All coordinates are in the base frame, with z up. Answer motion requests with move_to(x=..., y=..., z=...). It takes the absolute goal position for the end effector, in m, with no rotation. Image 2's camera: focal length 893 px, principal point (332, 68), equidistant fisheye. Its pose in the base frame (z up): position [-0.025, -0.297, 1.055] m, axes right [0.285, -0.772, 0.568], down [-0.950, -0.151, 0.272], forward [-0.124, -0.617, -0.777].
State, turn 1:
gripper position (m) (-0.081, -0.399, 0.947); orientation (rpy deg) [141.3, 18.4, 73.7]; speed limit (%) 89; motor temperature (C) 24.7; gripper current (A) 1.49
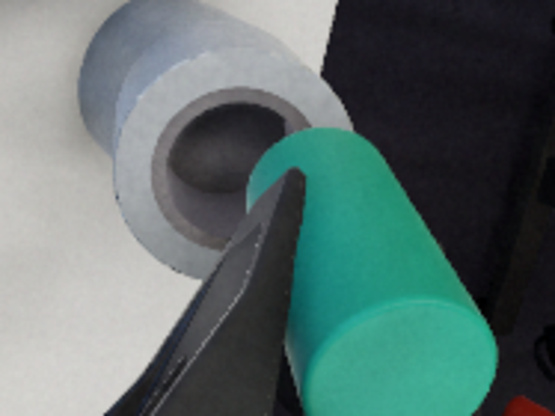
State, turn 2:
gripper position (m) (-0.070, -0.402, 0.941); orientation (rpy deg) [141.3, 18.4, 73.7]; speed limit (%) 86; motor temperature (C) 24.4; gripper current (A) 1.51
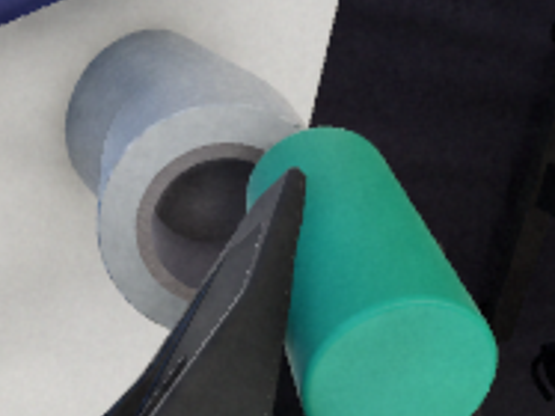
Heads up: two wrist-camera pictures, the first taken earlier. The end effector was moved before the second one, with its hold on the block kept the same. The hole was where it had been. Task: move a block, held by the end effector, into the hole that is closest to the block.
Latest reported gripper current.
1.51 A

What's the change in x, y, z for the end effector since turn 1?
(0.011, -0.003, -0.006)

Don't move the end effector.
move_to(x=-0.070, y=-0.402, z=0.941)

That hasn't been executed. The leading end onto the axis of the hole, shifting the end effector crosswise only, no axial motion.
move_to(x=-0.085, y=-0.389, z=0.935)
